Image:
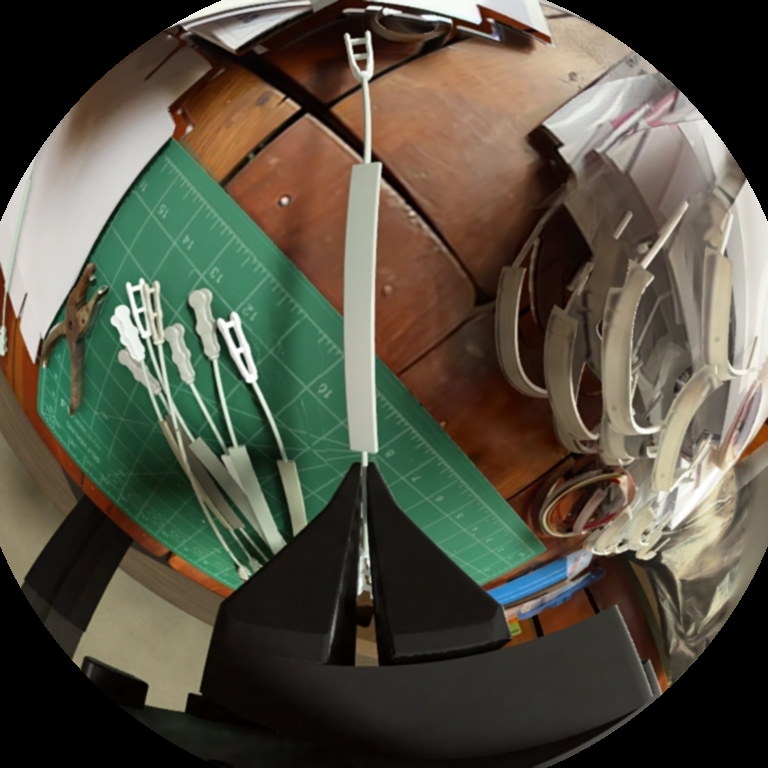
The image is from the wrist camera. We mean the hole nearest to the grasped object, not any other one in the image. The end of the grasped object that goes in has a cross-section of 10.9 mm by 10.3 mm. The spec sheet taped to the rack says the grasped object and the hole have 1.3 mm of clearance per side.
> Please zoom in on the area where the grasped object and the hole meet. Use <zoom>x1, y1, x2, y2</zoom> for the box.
<zoom>310, 560, 410, 660</zoom>
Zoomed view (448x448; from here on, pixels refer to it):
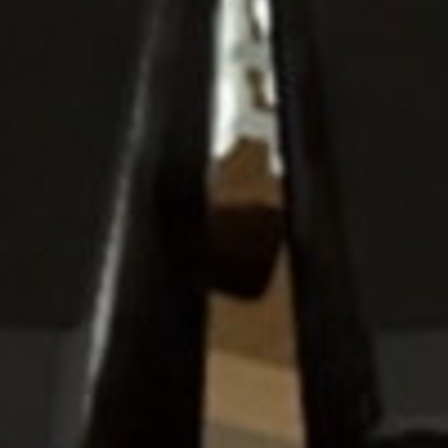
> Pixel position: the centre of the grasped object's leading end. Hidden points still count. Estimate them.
(263, 146)
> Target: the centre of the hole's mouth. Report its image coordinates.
(227, 244)
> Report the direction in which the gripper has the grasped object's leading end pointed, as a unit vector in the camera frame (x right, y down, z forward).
[0.03, 0.98, 0.22]
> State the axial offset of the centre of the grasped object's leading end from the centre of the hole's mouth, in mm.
16.9 mm
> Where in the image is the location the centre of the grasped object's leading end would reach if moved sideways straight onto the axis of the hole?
(215, 195)
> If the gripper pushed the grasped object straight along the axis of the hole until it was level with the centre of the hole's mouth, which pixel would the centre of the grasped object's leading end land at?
(270, 199)
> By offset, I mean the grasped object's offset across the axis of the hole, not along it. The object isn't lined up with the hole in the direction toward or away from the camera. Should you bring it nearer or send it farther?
Nearer
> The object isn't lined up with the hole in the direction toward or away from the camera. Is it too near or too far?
Too far
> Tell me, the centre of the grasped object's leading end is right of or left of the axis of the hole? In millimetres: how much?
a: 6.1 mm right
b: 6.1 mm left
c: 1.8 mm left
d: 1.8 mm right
a
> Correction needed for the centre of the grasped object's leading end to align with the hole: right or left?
left
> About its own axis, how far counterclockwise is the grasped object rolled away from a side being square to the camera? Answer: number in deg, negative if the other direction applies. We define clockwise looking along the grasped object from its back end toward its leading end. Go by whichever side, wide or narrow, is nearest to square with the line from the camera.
-27
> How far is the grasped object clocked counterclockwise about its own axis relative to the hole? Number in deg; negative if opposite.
-4
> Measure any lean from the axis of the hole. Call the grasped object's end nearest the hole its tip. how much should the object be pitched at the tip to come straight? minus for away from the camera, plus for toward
-12°
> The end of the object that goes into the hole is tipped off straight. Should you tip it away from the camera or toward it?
away
